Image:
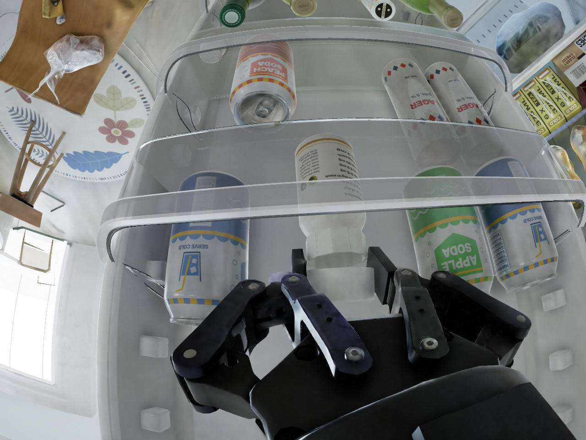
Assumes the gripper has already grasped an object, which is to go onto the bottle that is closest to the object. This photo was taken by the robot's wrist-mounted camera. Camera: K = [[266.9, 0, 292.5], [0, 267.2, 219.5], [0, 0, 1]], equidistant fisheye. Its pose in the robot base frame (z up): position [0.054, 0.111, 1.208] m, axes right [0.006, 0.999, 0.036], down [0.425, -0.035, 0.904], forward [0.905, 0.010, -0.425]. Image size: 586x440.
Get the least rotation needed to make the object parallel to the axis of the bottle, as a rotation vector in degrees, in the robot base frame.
[-1, -10, 0]

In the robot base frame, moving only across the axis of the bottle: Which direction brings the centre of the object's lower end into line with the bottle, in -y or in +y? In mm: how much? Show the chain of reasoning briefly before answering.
Move right ≈ 0.4 mm, along [-0.17, 0.98, 0.00]
Move away from the camera ≈ 0.6 mm, along [0.98, 0.17, 0.00]
y: 0.4 × 0.98 + 0.6 × 0.17 = 0.5 mm
Final answer: 0.5 mm +y

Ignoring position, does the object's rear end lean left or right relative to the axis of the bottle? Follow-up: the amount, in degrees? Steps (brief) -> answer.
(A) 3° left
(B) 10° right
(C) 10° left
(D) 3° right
Leading end at (337, 270)
10 mm back along its center line: (338, 287)
If it were straight, that would be at (339, 286)
The difference has a component of 0.9 px left
At about 1.66 px/mm, that's 0.9 / 1.66 = 0.5 mm
Its rear end leans asin(0.5 / 10) = 3° that way, so its leading end points right
Final answer: A

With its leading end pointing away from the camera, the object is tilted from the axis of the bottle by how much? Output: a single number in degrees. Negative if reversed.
-9

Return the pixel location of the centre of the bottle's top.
(337, 261)

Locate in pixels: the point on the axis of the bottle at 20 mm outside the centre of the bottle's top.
(340, 293)

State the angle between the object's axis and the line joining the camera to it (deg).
86

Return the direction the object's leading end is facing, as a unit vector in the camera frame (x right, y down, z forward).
[-0.01, -0.96, 0.27]

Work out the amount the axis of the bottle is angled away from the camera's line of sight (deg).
74

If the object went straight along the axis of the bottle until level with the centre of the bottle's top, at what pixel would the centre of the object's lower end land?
(336, 261)

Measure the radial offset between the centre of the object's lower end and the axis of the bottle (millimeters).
0.7
